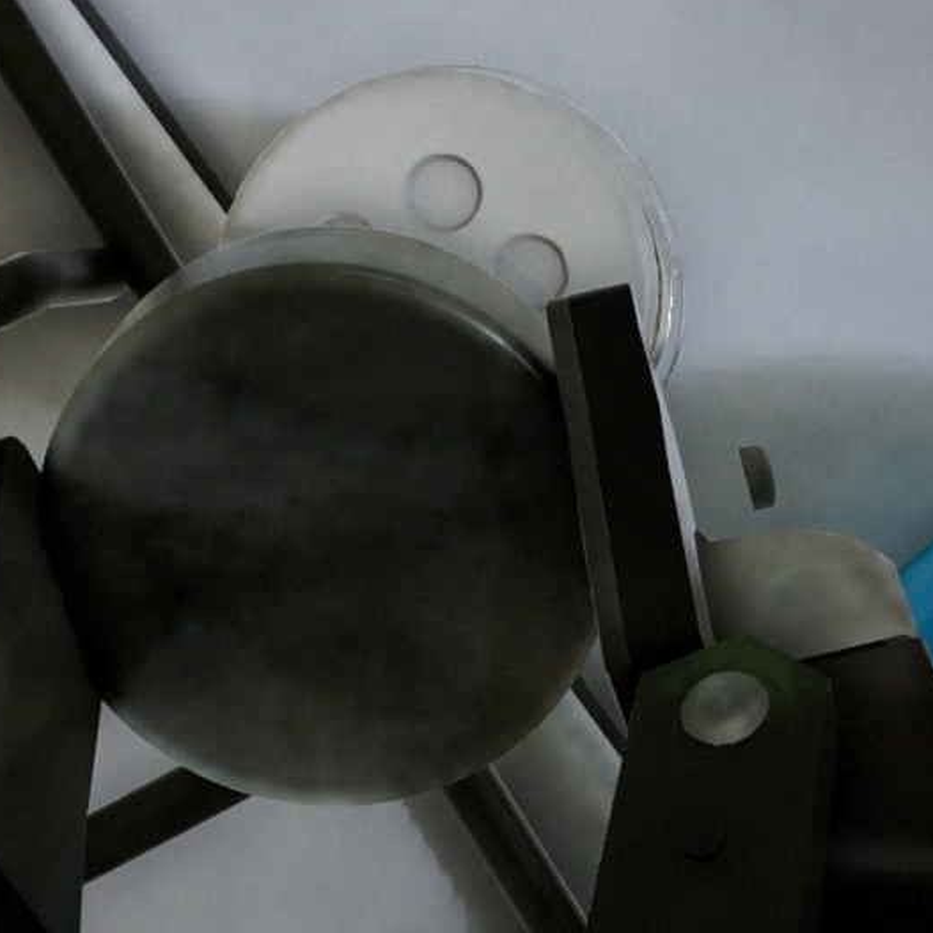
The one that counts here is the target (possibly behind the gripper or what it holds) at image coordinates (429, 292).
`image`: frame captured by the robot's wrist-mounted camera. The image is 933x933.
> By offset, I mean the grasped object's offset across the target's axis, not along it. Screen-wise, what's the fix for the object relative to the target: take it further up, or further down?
Take it further up on the screen.

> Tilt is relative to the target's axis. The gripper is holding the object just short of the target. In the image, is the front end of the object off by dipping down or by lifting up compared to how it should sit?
up

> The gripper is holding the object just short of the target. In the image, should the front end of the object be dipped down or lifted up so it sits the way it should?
down

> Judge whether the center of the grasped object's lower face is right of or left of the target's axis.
left

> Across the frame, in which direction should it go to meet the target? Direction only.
right
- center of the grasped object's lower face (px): (336, 488)
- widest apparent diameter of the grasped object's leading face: 542 px
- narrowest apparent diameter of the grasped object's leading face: 505 px
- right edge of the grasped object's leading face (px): (610, 486)
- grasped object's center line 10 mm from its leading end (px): (324, 532)
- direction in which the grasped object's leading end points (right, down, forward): [0.11, -0.31, 0.94]

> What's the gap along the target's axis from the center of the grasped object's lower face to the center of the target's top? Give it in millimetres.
Unclear when looking along the axis: about 4 to 23 mm. A look from the side would help.
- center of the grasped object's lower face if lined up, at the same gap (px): (415, 290)
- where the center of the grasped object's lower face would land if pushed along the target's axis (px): (354, 481)
